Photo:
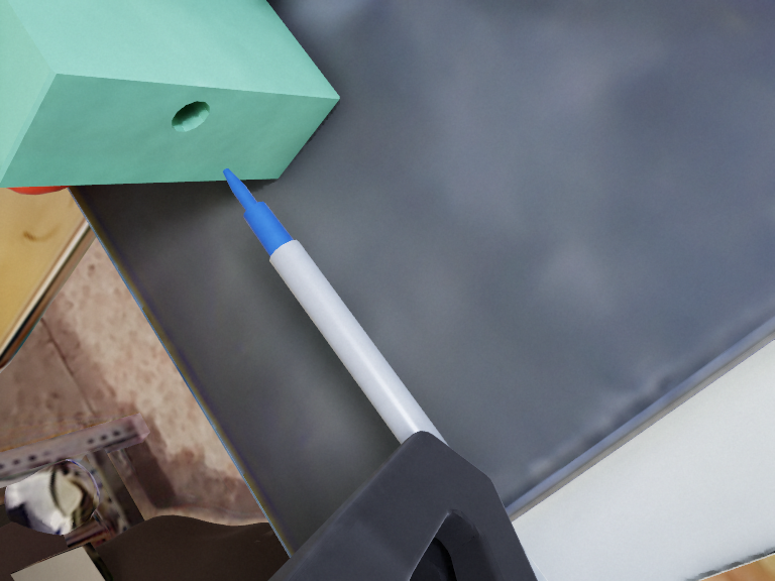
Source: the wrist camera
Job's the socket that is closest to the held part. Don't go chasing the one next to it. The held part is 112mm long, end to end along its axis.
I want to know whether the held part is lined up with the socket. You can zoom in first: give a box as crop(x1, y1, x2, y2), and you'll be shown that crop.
crop(80, 0, 380, 300)
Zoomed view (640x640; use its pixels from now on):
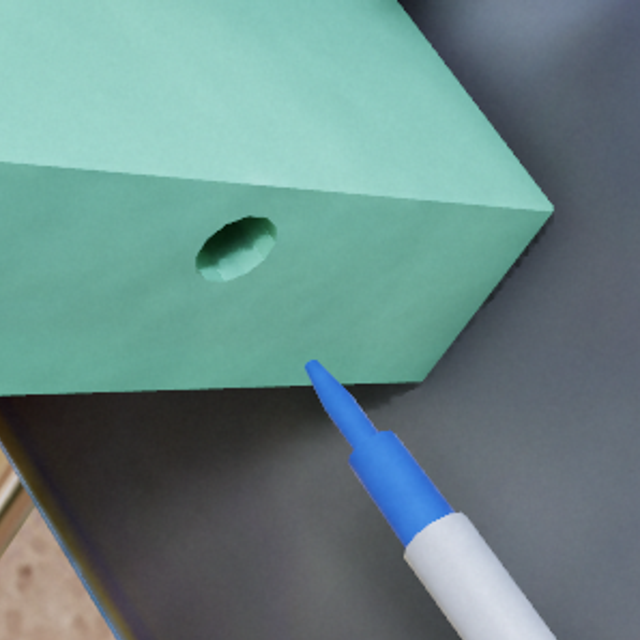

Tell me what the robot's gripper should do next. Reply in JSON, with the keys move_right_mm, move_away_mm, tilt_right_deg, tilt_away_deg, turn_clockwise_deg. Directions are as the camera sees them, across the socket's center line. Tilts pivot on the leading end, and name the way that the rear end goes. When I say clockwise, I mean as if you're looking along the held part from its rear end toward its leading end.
{"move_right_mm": 0.3, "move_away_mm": -2.5, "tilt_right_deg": -1, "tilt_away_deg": -1, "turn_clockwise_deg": 0}

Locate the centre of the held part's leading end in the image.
[310, 364]

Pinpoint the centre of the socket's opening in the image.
[236, 249]

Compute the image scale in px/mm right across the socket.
12.6

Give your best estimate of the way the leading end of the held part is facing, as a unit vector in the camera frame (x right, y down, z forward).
[-0.58, -0.77, 0.25]

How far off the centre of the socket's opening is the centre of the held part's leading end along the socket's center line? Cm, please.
1.07 cm

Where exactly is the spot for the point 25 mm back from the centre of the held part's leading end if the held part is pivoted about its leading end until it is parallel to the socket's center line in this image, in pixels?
[478, 610]

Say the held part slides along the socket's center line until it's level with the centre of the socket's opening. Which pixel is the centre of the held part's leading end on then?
[243, 265]
